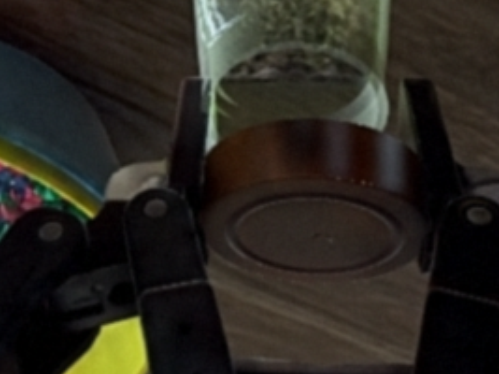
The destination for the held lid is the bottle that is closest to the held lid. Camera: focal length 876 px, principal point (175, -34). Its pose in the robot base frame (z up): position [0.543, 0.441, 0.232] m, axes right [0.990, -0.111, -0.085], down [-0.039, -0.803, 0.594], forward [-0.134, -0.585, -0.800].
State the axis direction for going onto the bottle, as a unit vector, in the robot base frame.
[0.00, 0.00, -1.00]
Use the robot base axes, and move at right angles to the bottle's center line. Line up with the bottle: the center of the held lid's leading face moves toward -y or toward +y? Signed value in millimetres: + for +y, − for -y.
7.8
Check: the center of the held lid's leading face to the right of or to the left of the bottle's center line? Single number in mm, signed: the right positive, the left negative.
3.1
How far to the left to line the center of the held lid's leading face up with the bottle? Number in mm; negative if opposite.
3.1
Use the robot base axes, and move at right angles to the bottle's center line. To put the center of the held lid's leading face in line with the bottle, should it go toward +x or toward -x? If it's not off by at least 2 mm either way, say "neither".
-x
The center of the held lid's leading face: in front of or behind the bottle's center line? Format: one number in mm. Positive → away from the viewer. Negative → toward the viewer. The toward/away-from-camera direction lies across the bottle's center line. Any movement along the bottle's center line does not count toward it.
7.8
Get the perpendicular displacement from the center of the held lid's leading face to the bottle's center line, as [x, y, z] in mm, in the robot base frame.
[-3.1, 7.8, 0.0]
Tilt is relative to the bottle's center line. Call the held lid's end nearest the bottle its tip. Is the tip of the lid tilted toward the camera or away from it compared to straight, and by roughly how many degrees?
Toward the camera, 10.5°
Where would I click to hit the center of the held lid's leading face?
(311, 179)
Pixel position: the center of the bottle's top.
(293, 111)
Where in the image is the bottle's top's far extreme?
(296, 173)
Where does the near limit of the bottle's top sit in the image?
(290, 40)
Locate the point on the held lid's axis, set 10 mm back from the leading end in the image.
(313, 225)
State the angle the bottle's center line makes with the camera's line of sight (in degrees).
45.8
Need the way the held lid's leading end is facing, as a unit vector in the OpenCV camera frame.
[0.08, -0.73, 0.68]
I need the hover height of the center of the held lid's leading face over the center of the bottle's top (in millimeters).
11.3
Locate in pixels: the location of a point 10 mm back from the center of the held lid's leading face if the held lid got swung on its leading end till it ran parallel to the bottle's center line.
(313, 220)
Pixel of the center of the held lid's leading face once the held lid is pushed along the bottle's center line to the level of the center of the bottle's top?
(309, 137)
